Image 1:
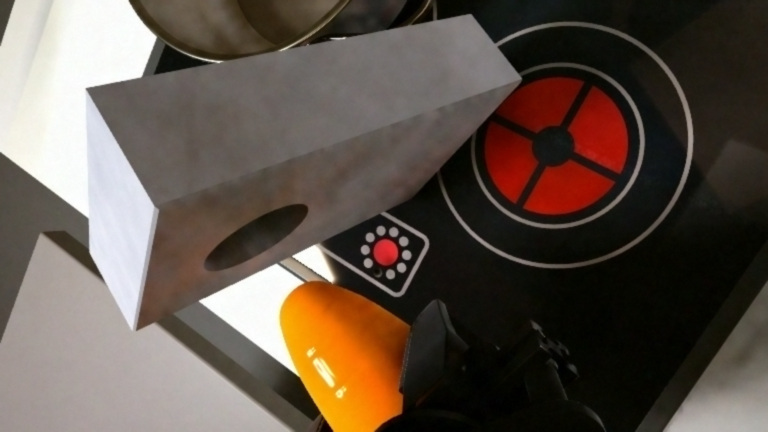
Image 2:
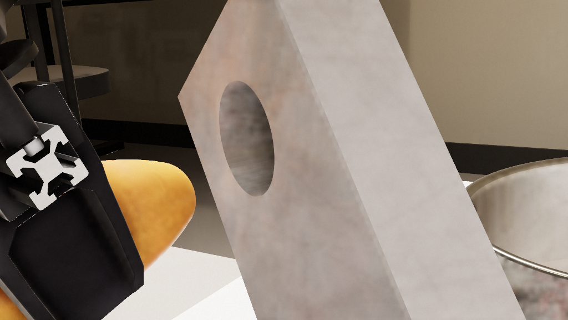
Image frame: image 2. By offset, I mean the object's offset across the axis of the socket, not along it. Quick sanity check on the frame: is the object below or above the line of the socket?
Below

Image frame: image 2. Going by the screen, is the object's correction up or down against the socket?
The correction is up on the screen.

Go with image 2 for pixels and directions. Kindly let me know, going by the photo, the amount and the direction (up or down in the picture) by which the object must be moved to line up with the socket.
Up, 9.0 mm

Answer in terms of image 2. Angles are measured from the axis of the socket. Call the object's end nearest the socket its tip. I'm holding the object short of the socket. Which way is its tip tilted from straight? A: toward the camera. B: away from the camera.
B

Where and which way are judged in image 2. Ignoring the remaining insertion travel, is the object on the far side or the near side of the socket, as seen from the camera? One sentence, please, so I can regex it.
It is on the far side.

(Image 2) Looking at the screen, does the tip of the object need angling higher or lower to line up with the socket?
Lower
